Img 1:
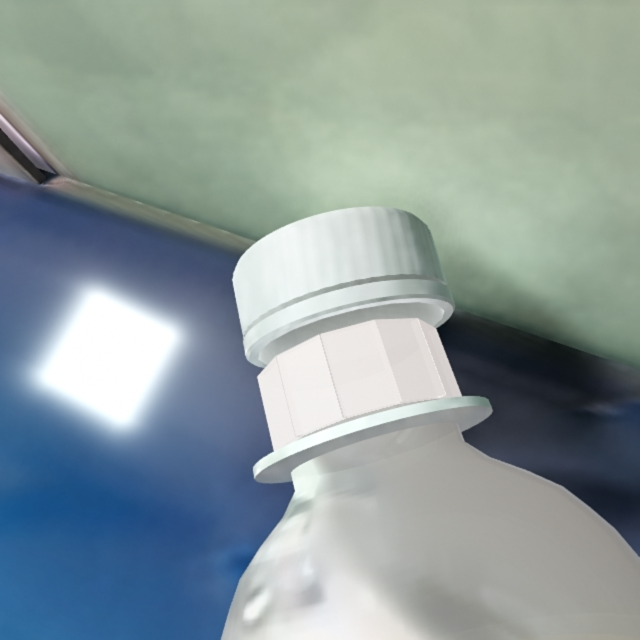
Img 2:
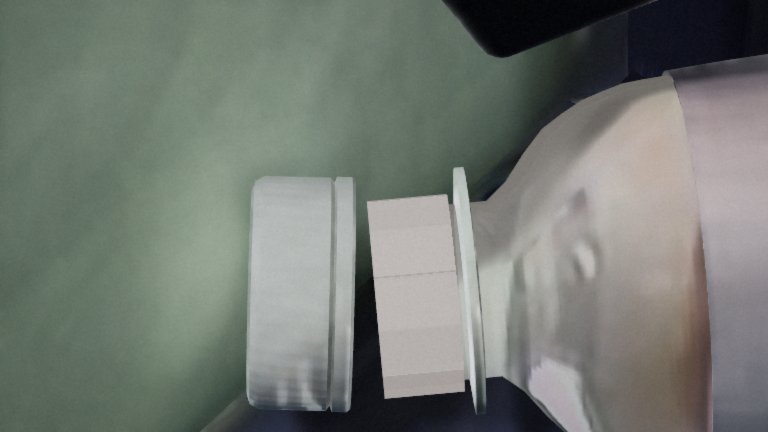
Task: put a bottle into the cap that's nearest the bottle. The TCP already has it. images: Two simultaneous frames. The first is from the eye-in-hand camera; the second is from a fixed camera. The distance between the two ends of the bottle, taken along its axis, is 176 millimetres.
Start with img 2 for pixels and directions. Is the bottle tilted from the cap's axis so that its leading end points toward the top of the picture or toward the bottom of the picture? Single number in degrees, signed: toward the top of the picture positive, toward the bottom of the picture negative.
-6
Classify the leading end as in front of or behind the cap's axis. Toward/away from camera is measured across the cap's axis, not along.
In front
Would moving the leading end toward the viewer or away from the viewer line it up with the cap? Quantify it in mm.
1.5 mm away
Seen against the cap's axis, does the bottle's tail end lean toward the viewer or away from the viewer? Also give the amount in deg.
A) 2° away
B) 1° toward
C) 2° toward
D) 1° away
C
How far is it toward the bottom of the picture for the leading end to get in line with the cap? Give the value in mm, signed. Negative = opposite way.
-0.8
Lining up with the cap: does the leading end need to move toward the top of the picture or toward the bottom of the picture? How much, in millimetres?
0.8 mm up
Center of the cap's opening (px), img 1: [351, 338]
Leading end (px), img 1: [347, 360]
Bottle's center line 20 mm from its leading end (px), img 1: [380, 470]
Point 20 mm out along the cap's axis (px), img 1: [379, 447]
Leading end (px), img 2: [375, 299]
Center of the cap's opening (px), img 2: [352, 294]
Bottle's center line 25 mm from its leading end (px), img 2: [526, 285]
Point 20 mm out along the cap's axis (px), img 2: [473, 296]
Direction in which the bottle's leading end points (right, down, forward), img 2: [-1.00, 0.09, 0.00]
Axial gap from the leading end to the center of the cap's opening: 3.8 mm
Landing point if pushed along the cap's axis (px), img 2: [352, 298]
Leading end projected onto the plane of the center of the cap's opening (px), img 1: [342, 340]
